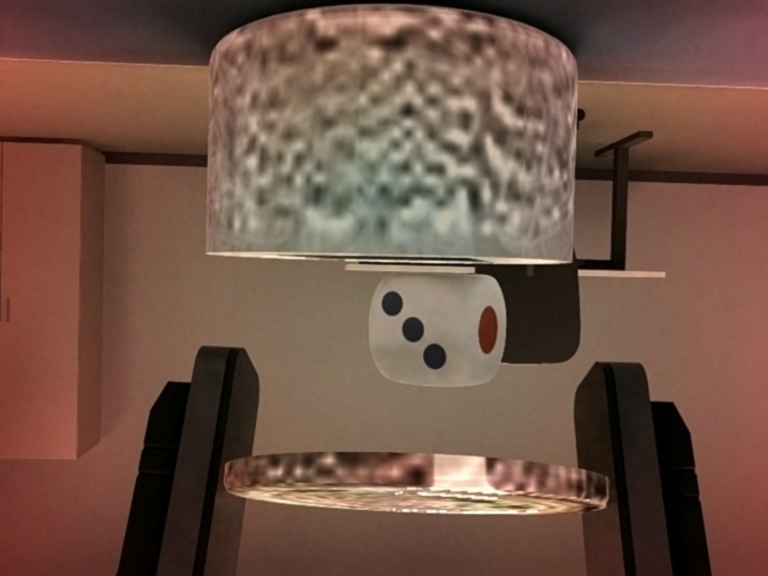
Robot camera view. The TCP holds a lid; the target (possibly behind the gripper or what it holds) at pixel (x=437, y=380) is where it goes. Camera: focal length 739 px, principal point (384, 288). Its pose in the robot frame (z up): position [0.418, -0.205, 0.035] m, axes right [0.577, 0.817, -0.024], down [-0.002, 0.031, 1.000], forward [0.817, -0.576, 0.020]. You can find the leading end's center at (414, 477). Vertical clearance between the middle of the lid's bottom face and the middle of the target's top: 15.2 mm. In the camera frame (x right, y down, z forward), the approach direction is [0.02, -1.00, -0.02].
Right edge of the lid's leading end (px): (604, 484)
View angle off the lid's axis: 85 degrees
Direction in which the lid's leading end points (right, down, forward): [0.04, -0.94, 0.34]
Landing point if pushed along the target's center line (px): (417, 382)

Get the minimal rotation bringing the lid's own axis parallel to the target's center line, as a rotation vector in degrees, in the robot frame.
[11, 18, 0]

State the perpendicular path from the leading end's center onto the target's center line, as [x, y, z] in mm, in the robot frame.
[4.4, 1.1, 0.0]

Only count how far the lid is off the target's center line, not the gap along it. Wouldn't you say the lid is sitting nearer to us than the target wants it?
Yes

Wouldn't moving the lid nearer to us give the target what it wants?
No

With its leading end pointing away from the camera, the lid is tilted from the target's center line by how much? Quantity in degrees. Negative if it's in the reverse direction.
21

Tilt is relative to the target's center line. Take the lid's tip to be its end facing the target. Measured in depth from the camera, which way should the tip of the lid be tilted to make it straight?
Toward the camera

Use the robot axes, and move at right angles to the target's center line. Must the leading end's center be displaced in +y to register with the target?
Yes
